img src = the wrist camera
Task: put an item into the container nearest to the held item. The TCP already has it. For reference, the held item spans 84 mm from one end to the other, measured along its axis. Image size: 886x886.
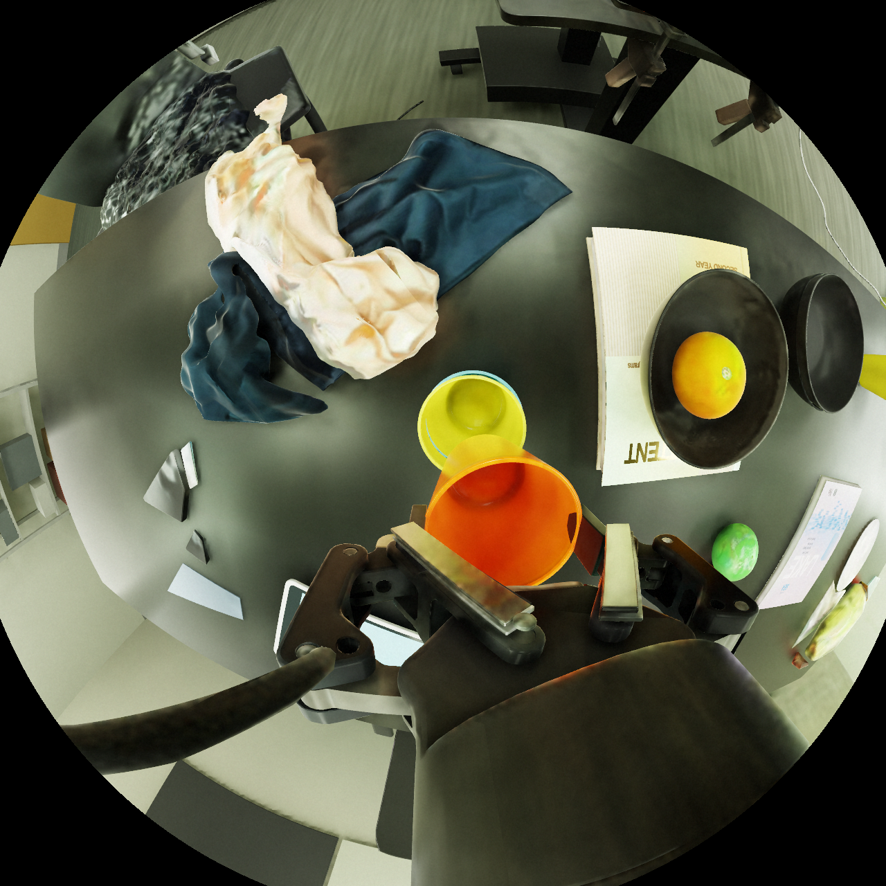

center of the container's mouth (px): (471,430)
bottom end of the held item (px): (483,471)
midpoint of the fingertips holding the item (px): (497,516)
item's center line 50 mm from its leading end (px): (494,504)
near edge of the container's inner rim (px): (475,378)
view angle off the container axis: 17°
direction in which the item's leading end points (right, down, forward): [-0.01, -0.28, 0.96]
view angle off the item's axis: 22°
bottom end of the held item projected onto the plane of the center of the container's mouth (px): (484,465)
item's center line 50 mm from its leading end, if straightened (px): (481,508)
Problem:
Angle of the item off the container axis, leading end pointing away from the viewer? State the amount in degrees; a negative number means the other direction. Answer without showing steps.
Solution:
4
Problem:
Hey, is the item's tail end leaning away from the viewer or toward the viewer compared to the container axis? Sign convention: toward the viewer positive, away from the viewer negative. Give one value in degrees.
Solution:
4
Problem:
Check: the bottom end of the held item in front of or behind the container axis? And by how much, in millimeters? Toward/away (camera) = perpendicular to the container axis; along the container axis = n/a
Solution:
behind, 26.0 mm
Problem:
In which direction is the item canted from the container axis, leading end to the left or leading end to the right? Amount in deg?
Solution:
left, 8°
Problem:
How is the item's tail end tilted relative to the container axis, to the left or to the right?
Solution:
right
